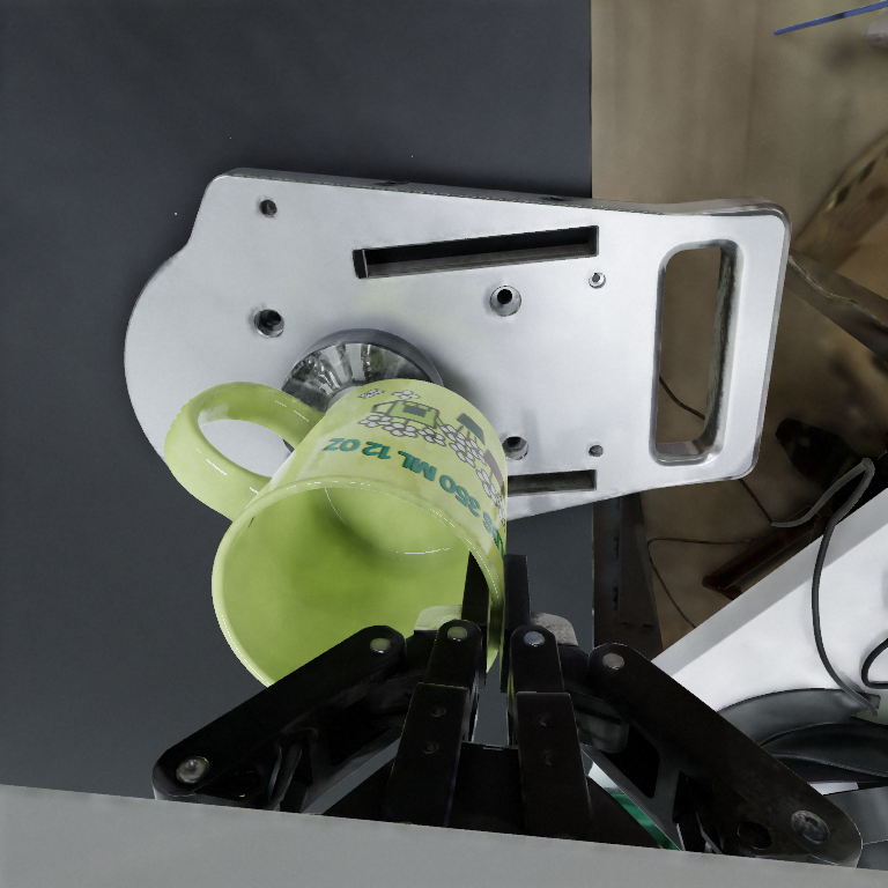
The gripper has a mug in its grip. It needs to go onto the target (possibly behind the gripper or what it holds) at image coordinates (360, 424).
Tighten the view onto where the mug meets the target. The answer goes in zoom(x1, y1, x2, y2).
zoom(150, 210, 610, 670)
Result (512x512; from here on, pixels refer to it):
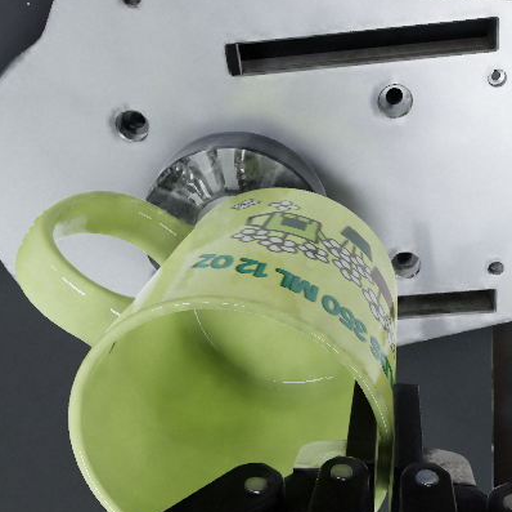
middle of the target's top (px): [233, 238]
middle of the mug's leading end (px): [286, 293]
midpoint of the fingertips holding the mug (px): [386, 410]
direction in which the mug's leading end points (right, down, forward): [0.11, -0.38, 0.92]
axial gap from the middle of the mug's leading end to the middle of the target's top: 10.5 mm
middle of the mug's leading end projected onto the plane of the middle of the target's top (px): [288, 278]
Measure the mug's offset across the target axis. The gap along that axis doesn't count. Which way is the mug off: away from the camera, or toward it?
away
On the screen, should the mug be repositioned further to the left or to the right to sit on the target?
It should be repositioned further to the left.
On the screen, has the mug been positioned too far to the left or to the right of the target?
It has been positioned too far to the right.
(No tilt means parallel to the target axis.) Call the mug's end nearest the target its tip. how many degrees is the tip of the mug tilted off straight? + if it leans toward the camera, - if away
-5.8°
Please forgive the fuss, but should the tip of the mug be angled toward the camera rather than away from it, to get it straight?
Yes
